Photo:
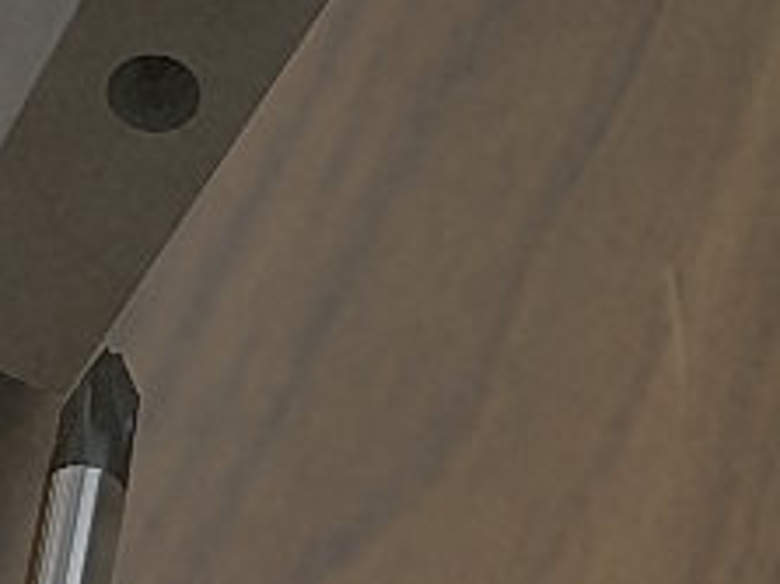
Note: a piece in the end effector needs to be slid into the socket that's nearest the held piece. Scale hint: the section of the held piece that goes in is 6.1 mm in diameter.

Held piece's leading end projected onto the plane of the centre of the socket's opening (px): (150, 118)
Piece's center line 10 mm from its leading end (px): (91, 454)
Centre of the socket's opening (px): (153, 94)
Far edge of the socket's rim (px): (147, 132)
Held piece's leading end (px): (110, 356)
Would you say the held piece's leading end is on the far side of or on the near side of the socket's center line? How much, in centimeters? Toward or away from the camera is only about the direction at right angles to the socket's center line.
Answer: 0.24 cm to the far side
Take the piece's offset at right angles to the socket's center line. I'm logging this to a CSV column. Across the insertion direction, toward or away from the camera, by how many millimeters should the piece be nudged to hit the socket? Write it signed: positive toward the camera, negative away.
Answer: 2.4
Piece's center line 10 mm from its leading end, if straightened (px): (93, 455)
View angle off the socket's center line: 39°
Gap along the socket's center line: 2.63 cm
